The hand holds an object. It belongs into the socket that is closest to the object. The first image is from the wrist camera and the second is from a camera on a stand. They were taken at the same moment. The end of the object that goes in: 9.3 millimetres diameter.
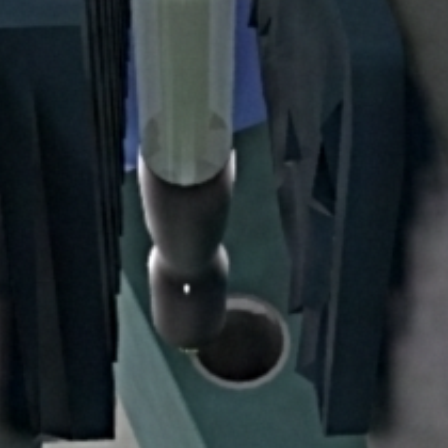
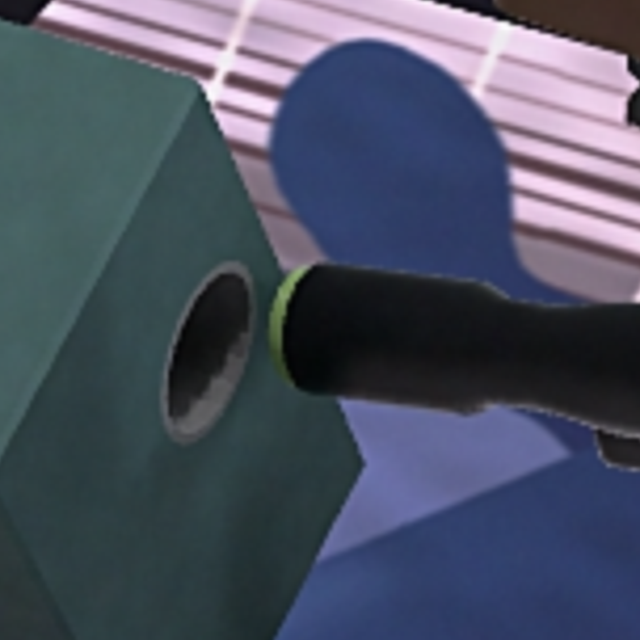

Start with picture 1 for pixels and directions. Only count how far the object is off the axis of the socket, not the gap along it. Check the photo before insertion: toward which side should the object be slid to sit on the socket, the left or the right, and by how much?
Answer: The right, 6.2 mm

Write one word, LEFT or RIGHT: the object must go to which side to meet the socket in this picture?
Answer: RIGHT

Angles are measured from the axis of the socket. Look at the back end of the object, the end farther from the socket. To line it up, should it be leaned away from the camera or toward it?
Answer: Away

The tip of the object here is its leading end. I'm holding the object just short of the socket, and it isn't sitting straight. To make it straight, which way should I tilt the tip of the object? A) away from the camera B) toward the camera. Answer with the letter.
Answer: B
